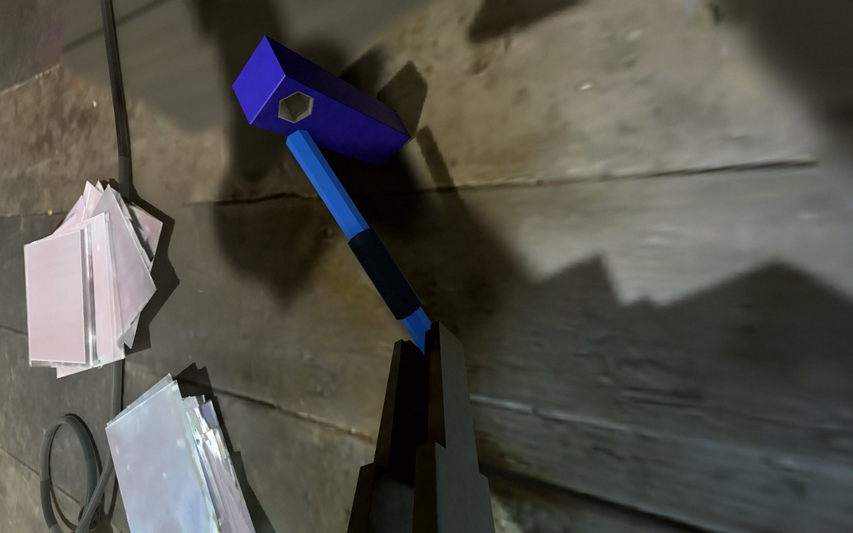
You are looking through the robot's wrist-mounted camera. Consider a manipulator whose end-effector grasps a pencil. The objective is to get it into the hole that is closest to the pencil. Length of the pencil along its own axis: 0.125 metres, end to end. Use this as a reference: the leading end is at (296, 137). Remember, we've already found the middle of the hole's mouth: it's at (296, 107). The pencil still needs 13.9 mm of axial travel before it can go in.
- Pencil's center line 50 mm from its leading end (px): (367, 247)
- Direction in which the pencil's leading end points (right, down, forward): [-0.54, -0.84, -0.04]
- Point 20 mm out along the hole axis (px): (315, 146)
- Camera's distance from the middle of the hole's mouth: 16.3 cm
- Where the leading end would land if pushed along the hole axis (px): (282, 109)
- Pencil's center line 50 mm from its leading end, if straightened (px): (350, 247)
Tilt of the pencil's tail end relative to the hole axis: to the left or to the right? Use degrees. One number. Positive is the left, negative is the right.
-6
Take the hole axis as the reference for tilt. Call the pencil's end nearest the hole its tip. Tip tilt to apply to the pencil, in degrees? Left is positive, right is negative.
-6°
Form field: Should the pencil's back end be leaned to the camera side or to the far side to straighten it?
The back end should be leaned 15° to the camera side.
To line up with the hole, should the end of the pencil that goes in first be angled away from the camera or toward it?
away
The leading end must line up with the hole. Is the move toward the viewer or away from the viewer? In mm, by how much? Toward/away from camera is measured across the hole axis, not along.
Away, 1.7 mm
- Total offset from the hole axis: 5.2 mm
